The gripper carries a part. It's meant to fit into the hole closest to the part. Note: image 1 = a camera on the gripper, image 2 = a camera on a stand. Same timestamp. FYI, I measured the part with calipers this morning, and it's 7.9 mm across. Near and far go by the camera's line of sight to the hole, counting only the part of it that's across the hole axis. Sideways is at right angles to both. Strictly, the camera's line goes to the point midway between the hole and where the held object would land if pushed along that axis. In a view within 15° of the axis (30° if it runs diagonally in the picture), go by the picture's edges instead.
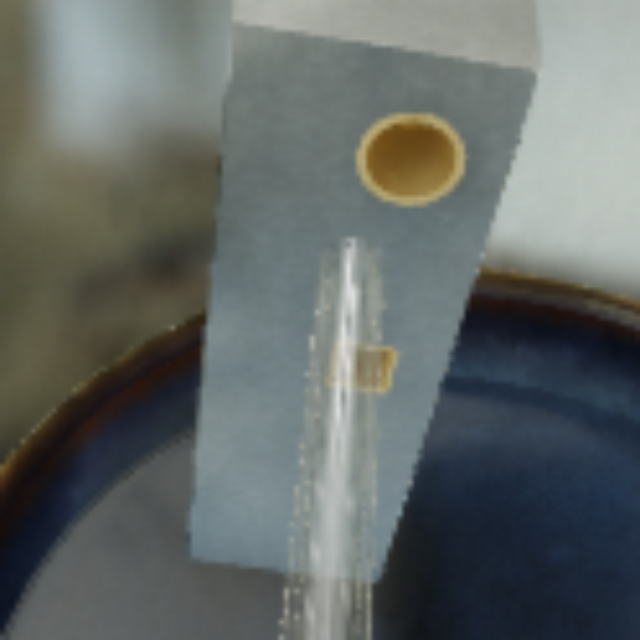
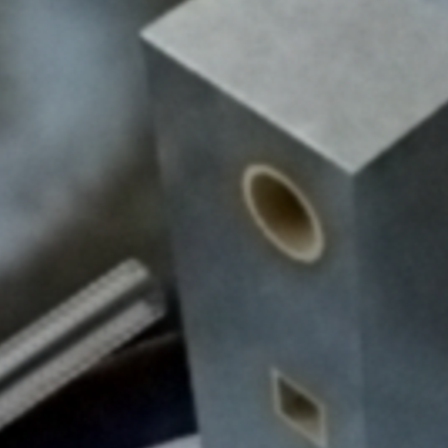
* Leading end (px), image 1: (352,263)
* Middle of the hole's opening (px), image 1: (410,160)
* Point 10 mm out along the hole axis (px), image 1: (409,207)
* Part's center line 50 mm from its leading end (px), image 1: (329,583)
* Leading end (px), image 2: (146,287)
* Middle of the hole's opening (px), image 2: (282,213)
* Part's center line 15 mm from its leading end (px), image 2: (51,351)
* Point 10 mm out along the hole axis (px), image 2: (224,257)
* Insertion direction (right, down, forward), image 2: [0.72, -0.48, 0.50]
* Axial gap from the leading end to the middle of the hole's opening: 18 mm
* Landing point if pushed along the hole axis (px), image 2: (249,209)
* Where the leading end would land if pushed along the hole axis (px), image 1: (358,176)
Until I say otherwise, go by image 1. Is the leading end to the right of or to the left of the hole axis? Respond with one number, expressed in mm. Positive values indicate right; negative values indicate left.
-7
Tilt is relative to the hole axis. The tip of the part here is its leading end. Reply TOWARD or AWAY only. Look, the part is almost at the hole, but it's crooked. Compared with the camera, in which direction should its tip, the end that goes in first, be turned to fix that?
TOWARD
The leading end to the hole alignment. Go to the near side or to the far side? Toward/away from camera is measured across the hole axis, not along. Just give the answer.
Near side
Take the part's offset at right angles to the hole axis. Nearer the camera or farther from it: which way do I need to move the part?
Nearer the camera.
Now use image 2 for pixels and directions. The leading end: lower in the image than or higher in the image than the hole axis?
Higher
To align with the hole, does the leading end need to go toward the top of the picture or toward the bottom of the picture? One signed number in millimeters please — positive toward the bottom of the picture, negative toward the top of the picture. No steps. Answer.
3
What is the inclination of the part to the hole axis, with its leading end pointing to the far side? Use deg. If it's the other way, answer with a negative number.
3
